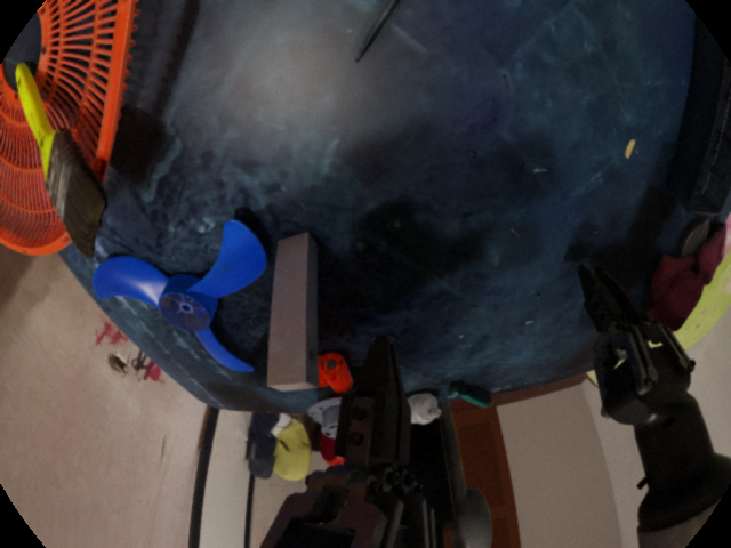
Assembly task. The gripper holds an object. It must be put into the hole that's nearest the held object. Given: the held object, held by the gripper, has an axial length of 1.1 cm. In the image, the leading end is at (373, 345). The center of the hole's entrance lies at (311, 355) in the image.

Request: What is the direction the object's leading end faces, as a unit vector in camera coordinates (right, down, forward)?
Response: [-0.93, 0.31, 0.18]
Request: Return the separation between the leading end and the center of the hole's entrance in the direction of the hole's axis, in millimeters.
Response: 34.3
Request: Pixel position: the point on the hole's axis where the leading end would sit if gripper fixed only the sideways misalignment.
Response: (373, 345)
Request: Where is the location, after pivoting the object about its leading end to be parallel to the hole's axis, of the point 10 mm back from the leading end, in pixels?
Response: (392, 341)
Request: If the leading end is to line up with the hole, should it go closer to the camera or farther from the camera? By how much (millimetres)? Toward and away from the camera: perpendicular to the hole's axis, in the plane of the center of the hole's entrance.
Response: 1.6 mm farther
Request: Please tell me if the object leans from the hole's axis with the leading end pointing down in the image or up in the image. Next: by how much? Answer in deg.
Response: 5° down
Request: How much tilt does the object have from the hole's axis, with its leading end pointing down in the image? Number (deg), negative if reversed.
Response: 5
